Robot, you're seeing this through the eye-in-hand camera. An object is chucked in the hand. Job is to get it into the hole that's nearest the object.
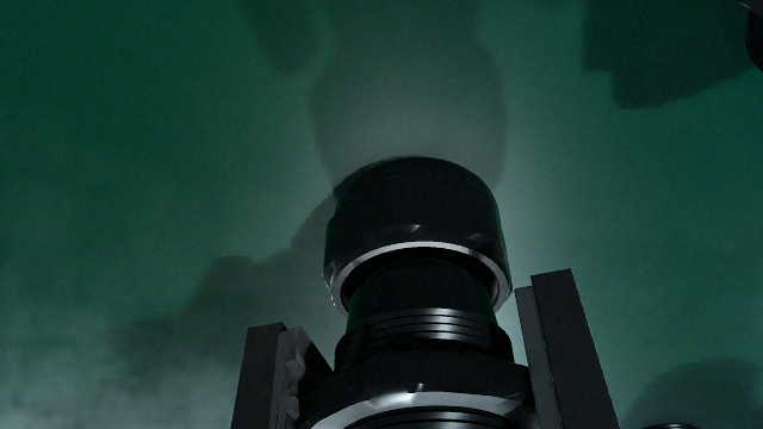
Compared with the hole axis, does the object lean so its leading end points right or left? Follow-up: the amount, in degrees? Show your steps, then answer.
Leading end at (418, 287)
20 mm back along its center line: (424, 380)
If it were straight, that would be at (423, 380)
The difference has a component of 1.2 px right
At about 5.62 px/mm, that's 1.2 / 5.62 = 0.2 mm
Its tail end leans asin(0.2 / 20) = 1° that way, so its leading end points left
Answer: left, 1°
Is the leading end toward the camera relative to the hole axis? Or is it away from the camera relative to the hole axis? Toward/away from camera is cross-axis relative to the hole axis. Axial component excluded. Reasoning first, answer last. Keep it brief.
Leading end at (418, 287), hole at (419, 295)
Gap along the axis ≈ 3.7 mm
Pushed straight in, it lands at (417, 272)
Its miss has a component of 23.3 px toward the camera
Scale that way ≈ 2.75 px/mm
Offset = 23.3 / 2.75 = 8.5 mm
Answer: toward
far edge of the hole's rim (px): (421, 335)
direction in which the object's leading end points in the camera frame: [-0.01, -0.75, 0.66]
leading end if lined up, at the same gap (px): (420, 310)
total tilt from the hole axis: 1°
